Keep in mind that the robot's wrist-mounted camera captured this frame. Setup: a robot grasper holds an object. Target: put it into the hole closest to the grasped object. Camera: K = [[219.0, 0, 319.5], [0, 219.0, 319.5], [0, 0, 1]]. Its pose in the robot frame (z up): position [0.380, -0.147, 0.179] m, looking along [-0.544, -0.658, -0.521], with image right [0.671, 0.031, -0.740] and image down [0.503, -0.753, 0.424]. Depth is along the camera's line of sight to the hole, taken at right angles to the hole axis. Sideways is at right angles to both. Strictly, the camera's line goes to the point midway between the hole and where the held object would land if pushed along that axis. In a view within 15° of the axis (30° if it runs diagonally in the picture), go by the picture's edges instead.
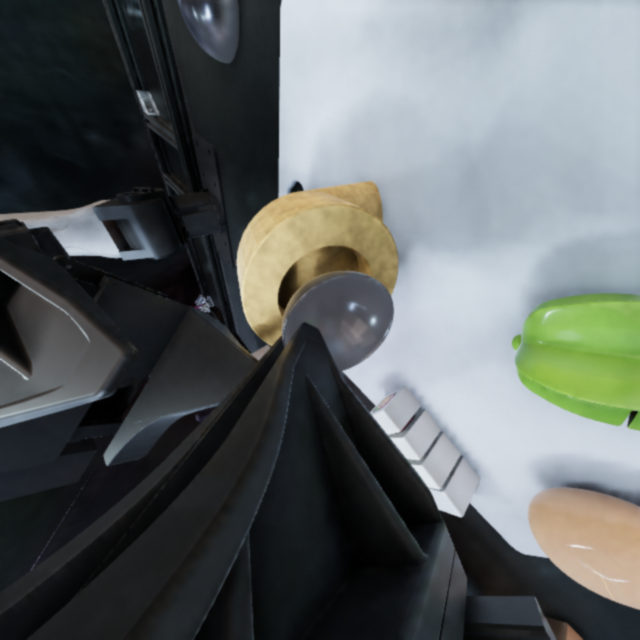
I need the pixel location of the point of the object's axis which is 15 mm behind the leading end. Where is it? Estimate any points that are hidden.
(332, 317)
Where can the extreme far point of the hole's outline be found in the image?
(347, 323)
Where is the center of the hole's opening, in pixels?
(328, 294)
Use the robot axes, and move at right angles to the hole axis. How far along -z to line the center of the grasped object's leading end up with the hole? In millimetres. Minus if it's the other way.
3
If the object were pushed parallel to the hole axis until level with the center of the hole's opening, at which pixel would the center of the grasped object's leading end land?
(322, 302)
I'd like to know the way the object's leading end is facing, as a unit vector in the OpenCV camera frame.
[-0.31, -0.53, 0.79]
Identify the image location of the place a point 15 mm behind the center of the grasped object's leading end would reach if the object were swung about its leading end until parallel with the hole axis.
(333, 319)
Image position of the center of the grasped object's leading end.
(322, 302)
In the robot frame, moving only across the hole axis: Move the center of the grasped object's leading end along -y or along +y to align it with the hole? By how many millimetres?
4 mm +y
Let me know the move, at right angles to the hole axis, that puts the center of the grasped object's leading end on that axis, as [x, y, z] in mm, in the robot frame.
[1.0, 3.9, -2.9]
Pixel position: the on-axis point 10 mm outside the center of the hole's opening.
(335, 304)
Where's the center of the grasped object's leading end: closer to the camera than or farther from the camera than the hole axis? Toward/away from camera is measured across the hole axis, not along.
farther
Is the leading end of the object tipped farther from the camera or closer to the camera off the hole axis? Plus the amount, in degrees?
5 degrees farther
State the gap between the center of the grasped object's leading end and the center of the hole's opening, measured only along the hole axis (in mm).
1
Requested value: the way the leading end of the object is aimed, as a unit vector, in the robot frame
[-0.90, -0.14, -0.41]
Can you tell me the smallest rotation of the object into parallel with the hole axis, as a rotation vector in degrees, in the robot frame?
[2, 2, -4]
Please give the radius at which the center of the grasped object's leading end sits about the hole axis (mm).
5
